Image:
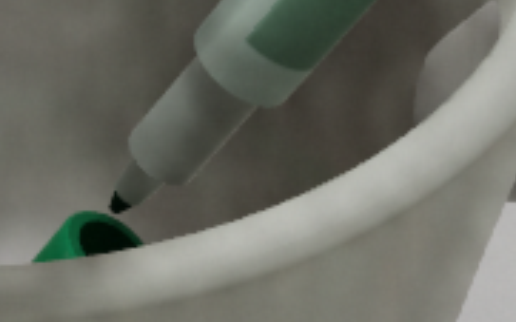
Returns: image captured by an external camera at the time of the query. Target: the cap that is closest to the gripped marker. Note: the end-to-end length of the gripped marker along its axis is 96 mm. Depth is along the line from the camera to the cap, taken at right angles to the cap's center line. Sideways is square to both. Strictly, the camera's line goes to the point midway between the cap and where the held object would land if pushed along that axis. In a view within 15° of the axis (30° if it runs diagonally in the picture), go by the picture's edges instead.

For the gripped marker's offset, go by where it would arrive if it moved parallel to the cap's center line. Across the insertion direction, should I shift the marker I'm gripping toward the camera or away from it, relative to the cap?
I should shift it toward the camera.

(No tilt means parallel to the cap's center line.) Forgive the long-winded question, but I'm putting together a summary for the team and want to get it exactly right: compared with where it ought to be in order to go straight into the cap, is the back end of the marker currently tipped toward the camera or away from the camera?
Toward

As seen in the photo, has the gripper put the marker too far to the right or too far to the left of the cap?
It has put it too far to the left.
